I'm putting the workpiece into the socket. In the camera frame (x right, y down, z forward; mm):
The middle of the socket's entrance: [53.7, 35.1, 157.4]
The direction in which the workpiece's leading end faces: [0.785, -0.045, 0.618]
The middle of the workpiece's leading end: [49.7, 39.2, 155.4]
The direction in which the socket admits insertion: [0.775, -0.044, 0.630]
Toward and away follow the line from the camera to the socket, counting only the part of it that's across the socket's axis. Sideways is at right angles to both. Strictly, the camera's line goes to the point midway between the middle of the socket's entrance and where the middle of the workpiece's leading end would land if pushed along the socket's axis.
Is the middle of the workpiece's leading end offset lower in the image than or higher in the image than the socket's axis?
lower
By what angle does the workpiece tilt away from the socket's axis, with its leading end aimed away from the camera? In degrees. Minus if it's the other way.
-1
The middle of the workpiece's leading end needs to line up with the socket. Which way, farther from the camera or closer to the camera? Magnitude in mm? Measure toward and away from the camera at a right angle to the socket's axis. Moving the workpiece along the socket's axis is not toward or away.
closer, 3 mm
